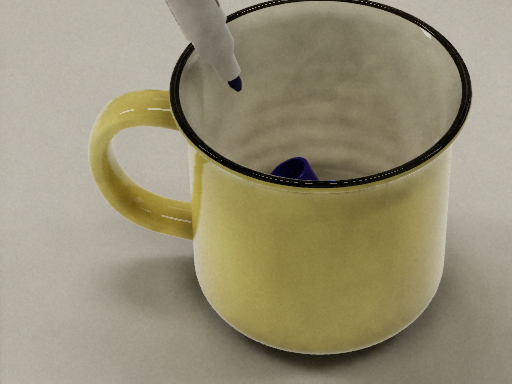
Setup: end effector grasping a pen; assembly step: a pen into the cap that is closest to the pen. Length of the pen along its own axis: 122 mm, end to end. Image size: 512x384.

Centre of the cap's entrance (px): (287, 172)
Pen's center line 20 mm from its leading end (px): (215, 45)
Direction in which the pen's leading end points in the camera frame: [0.38, 0.68, 0.62]
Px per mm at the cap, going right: 2.9
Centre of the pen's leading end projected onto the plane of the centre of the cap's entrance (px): (289, 166)

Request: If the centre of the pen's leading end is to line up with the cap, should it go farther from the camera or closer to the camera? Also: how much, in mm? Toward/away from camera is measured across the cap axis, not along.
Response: 3 mm closer

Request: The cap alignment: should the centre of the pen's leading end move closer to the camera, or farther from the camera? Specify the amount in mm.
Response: 3 mm closer

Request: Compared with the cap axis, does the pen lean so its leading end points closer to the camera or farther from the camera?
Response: Farther

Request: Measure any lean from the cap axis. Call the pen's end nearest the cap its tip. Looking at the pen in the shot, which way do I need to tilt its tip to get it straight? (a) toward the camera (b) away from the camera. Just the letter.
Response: a
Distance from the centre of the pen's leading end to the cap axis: 3 mm
